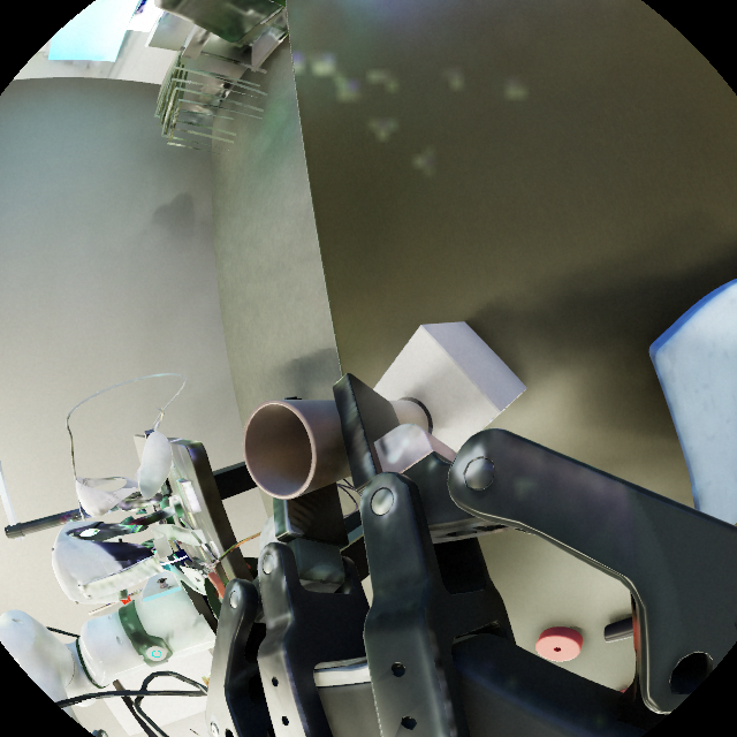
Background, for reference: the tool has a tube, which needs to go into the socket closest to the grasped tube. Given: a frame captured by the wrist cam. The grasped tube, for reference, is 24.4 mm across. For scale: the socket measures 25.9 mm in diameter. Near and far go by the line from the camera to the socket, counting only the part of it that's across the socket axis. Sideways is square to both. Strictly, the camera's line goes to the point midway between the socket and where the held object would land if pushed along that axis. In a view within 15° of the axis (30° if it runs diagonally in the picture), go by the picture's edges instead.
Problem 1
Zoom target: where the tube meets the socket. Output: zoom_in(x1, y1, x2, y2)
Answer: zoom_in(200, 320, 480, 600)
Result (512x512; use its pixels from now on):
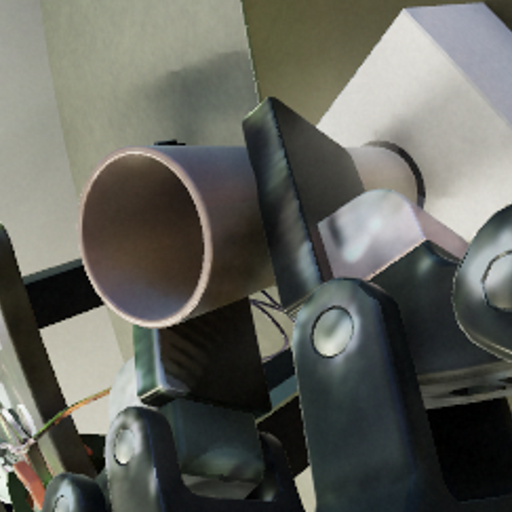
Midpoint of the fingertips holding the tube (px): (238, 184)
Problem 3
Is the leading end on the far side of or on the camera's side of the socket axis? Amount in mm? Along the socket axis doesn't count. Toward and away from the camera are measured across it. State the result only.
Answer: Far side, 0.3 mm
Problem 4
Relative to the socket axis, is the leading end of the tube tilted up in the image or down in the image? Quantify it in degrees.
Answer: Down, 5°
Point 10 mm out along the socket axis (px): (362, 197)
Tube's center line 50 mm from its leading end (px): (281, 211)
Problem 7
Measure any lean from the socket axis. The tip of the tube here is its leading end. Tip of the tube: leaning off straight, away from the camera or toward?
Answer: Away
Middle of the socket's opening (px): (384, 186)
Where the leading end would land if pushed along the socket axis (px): (383, 187)
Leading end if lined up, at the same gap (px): (373, 191)
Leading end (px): (373, 192)
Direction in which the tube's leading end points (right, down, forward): [0.44, 0.09, 0.89]
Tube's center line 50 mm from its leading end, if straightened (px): (230, 260)
